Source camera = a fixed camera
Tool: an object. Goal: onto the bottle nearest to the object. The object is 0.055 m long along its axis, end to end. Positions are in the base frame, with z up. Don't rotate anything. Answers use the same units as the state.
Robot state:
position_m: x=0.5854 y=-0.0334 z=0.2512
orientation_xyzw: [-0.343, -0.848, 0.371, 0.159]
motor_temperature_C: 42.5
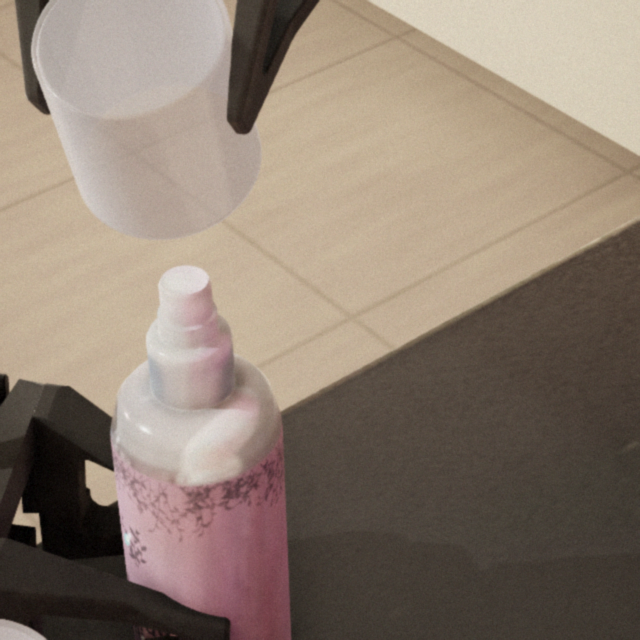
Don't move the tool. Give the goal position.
x=0.5854 y=-0.0334 z=0.2512
